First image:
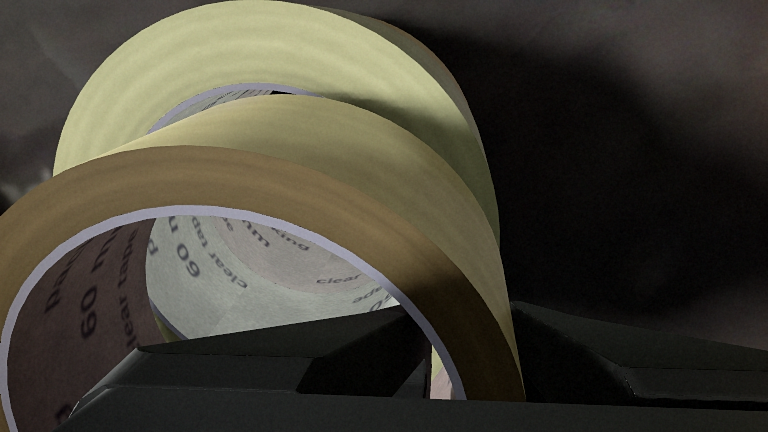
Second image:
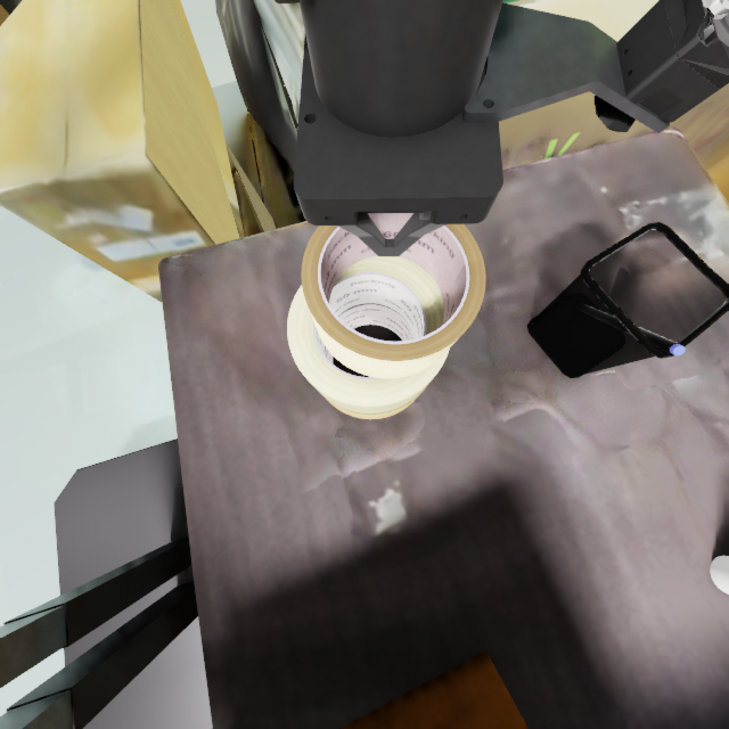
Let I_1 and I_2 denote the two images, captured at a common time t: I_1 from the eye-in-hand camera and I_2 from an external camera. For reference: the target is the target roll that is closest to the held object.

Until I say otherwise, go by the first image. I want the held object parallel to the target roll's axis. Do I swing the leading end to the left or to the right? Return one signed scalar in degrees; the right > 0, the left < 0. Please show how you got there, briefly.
Leading end at [299, 298]
10 mm back along its center line: [287, 320]
If it were straight, that would be at [288, 318]
The difference has a component of 0.3 px to the left
At about 4.43 px/mm, that's 0.3 / 4.43 = 0.1 mm
Its back end leans asin(0.1 / 10) = 1° that way, so its leading end points to the right
So: -1

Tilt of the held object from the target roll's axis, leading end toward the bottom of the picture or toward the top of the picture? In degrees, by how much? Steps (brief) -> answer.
Leading end at [299, 298]
10 mm back along its center line: [287, 320]
If it were straight, that would be at [288, 318]
The difference has a component of 1.7 px toward the bottom of the picture
At about 4.07 px/mm, that's 1.7 / 4.07 = 0.4 mm
Its back end leans asin(0.4 / 10) = 2° that way, so its leading end points toward the top of the picture
So: Up, 2°

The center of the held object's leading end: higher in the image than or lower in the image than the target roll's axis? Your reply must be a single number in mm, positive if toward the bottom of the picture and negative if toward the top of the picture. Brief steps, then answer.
Leading end at [299, 298], target roll at [268, 242]
Gap along the axis ≈ 7.7 mm
Pushed straight on, it lands at [306, 285]
Its miss has a component of 40.9 px toward the bottom of the picture
Scale that way ≈ 3.75 px/mm
Offset = 40.9 / 3.75 = 10.9 mm
So: 10.9
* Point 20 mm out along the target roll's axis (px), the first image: [240, 275]
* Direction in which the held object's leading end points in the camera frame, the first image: [0.12, -0.35, 0.93]
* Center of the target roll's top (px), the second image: [369, 323]
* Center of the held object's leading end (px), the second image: [386, 307]
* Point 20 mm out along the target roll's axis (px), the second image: [368, 311]
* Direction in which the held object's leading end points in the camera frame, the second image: [-0.01, 0.23, 0.97]
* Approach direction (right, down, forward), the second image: [0.03, 0.24, 0.97]
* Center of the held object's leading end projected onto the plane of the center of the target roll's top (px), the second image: [386, 311]

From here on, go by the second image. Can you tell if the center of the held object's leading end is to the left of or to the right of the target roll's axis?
Right

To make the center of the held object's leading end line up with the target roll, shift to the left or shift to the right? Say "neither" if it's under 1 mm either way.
Left

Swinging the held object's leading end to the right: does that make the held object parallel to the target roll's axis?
Yes

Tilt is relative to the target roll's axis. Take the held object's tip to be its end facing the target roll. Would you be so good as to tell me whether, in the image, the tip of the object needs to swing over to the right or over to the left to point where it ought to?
It needs to swing 2° over to the right.
